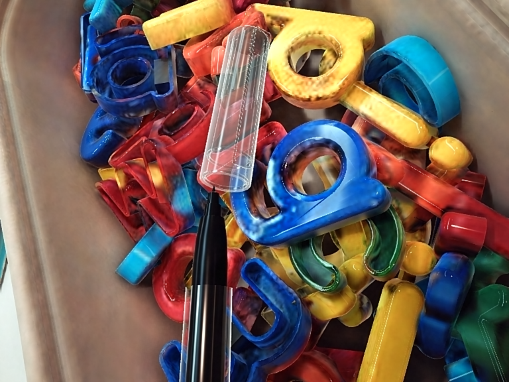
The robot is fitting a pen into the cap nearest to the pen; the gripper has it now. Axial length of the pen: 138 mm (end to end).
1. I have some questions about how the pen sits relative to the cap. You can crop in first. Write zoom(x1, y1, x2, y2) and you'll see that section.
zoom(80, 110, 310, 340)
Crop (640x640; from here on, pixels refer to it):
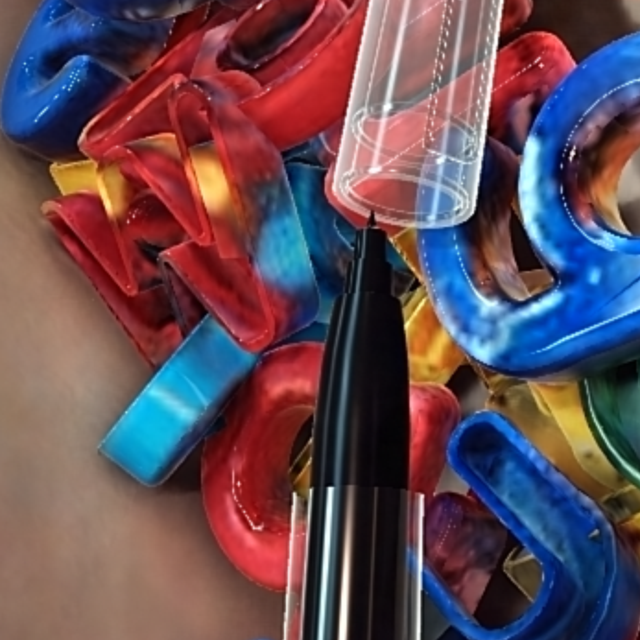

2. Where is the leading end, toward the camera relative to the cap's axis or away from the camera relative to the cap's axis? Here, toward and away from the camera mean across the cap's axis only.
toward

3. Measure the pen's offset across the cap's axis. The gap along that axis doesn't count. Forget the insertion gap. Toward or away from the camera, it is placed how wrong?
Too much toward the camera

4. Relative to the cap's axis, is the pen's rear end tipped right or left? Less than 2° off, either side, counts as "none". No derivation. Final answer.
right

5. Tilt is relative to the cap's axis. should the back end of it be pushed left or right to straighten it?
left

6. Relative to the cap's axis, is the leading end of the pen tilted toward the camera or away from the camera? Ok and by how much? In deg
away, 2°

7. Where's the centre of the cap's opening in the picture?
x=403, y=202

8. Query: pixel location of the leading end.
x=372, y=206

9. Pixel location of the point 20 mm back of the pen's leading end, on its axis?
x=358, y=499

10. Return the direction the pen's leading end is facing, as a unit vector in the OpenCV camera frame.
[0.00, -0.93, 0.37]

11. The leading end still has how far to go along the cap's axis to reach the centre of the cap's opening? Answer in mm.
1 mm

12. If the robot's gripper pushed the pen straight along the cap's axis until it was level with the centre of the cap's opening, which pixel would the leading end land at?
x=375, y=189

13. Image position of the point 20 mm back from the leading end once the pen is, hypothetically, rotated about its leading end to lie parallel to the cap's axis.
x=320, y=497
